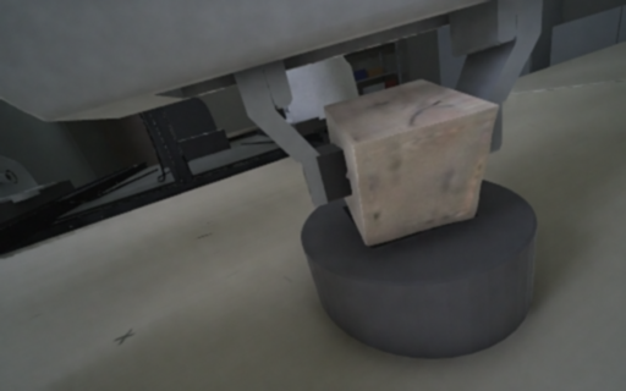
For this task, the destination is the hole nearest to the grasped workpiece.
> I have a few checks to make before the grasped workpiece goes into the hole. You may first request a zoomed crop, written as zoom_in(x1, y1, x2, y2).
zoom_in(240, 50, 570, 380)
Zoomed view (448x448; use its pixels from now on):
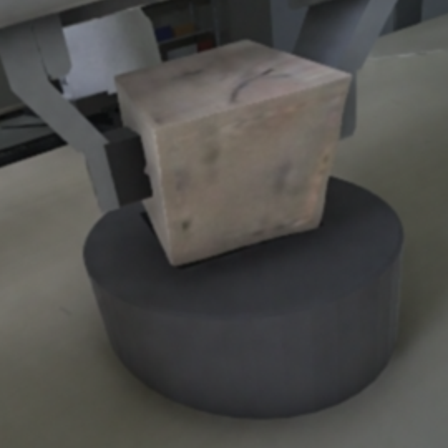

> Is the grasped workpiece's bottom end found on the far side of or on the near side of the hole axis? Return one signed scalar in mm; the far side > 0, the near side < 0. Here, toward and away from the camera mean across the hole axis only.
-8.4

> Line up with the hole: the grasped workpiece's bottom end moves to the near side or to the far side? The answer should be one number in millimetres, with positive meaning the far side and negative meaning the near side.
8.4

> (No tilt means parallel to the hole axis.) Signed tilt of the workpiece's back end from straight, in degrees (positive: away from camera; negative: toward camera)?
-14.2°

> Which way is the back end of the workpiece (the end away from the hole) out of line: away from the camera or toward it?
Toward it

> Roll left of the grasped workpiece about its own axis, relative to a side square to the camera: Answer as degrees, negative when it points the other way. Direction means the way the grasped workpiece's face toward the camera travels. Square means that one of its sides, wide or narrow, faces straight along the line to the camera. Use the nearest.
-23.2

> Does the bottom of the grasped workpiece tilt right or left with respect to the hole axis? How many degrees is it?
Left, 5.2°

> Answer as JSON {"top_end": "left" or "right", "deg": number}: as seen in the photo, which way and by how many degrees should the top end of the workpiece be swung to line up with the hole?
{"top_end": "left", "deg": 5.2}

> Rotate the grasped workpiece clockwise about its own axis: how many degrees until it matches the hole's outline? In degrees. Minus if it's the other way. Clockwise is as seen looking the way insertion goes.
-3.1
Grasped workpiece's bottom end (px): (212, 204)
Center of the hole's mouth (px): (216, 217)
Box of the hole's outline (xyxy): [139, 182, 324, 270]
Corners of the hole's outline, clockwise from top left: (139, 213), (241, 182), (324, 224), (179, 270)
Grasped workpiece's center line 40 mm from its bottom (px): (209, 75)
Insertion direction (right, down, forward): [0.25, 0.90, 0.34]
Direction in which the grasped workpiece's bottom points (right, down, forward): [0.22, 0.79, 0.58]
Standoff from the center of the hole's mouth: 9.0 mm
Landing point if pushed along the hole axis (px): (216, 230)
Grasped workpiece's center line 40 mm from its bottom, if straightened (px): (192, 70)
